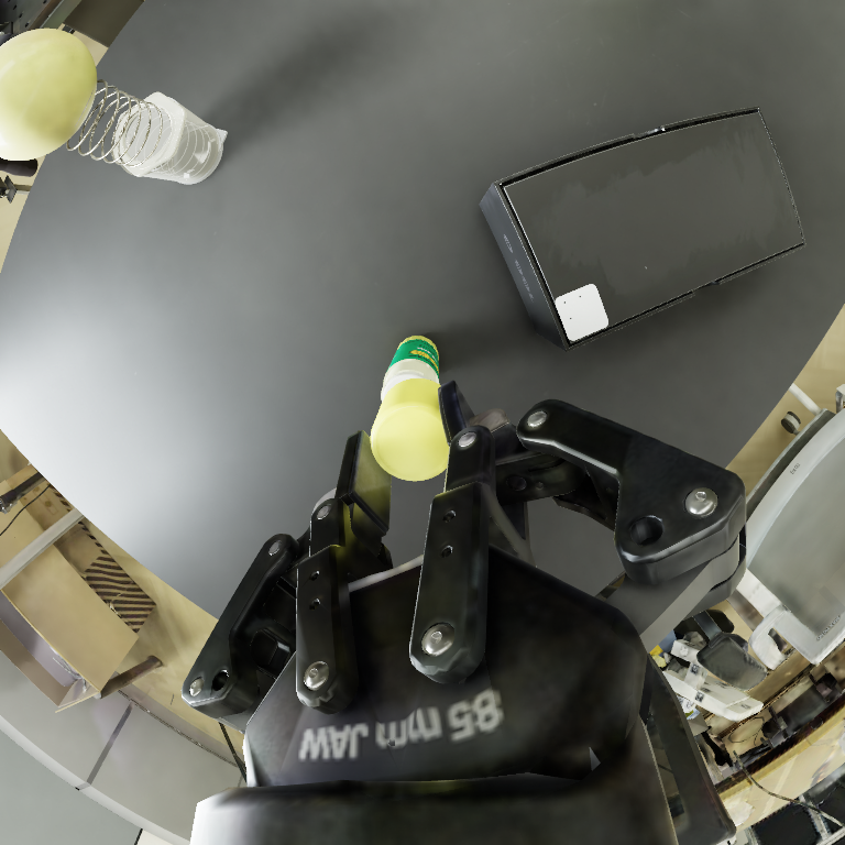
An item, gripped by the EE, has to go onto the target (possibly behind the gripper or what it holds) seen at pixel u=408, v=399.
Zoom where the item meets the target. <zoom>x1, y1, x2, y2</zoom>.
<zoom>360, 350, 490, 480</zoom>
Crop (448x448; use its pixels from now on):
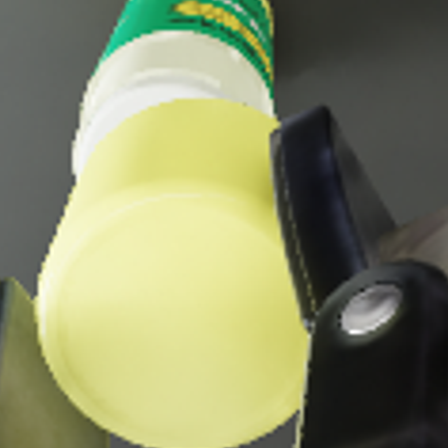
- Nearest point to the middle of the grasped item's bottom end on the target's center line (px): [154, 240]
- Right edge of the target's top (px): [258, 186]
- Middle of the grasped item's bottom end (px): [202, 222]
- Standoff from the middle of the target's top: 28.3 mm
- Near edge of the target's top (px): [181, 84]
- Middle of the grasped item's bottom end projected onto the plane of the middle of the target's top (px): [209, 156]
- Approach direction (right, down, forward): [0.03, -0.33, 0.94]
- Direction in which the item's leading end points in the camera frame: [0.05, -0.38, 0.92]
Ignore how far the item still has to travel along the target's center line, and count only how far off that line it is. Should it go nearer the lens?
No
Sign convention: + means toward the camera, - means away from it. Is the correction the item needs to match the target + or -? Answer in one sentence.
The correction is -.
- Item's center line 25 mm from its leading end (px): [186, 310]
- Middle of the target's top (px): [167, 172]
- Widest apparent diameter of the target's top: 182 px
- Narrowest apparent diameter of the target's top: 172 px
